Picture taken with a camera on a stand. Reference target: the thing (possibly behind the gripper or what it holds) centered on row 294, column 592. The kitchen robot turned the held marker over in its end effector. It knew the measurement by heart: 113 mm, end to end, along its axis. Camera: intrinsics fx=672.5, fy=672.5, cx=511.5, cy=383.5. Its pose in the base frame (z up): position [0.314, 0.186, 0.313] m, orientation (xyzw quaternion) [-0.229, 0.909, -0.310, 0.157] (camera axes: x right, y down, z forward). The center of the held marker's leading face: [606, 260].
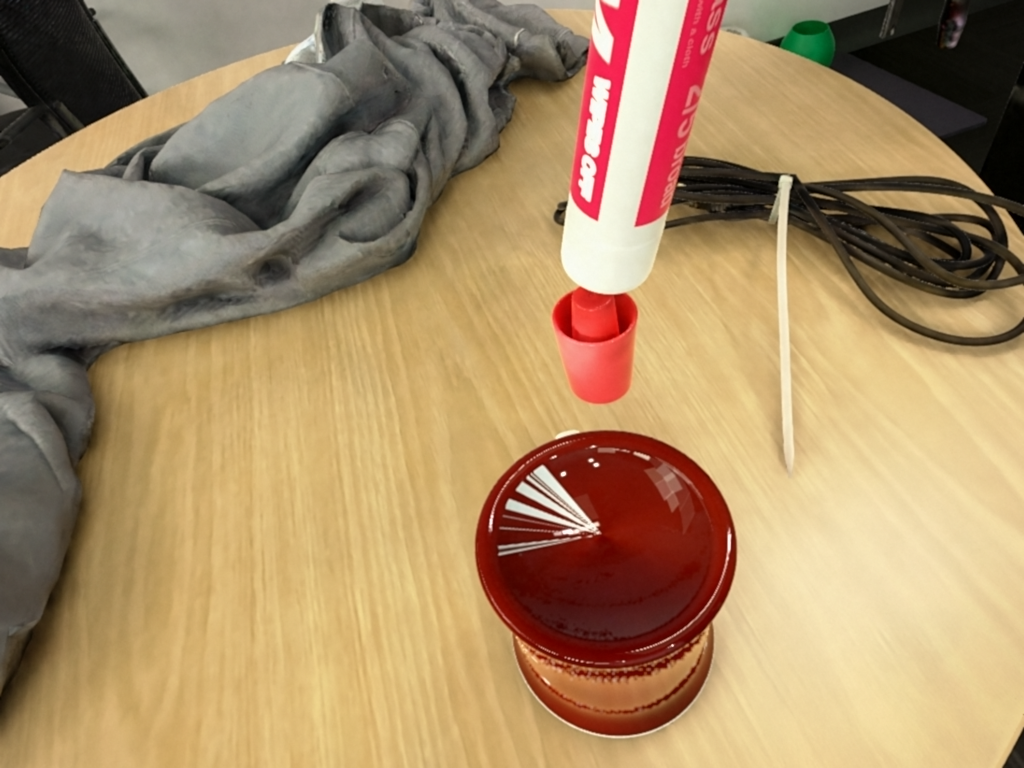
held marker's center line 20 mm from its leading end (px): [622, 180]
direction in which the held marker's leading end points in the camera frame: [-0.03, 0.55, 0.84]
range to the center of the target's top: 14.5 cm
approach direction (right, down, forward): [0.14, 0.64, 0.76]
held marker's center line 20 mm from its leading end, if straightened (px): [601, 173]
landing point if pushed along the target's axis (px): [607, 298]

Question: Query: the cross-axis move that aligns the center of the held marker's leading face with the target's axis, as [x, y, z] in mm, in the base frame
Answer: [3.4, 0.3, 0.0]

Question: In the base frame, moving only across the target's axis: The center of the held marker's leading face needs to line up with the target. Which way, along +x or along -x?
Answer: +x

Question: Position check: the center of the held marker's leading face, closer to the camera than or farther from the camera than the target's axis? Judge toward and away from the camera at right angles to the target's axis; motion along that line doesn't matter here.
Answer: closer

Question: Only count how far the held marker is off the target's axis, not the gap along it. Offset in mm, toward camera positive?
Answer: 1 mm

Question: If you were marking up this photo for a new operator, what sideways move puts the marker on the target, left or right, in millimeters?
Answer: Left, 3 mm

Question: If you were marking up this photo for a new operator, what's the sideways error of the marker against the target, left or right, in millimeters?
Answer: Right, 3 mm

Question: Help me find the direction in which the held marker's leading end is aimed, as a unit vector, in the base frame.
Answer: [0.21, -0.01, -0.98]

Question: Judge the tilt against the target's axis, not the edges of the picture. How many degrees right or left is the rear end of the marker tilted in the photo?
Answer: 10° right.

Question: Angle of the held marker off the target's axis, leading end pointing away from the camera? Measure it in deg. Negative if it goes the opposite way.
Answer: 6

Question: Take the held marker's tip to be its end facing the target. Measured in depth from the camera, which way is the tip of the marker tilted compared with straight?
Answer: Away from the camera
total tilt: 12 degrees
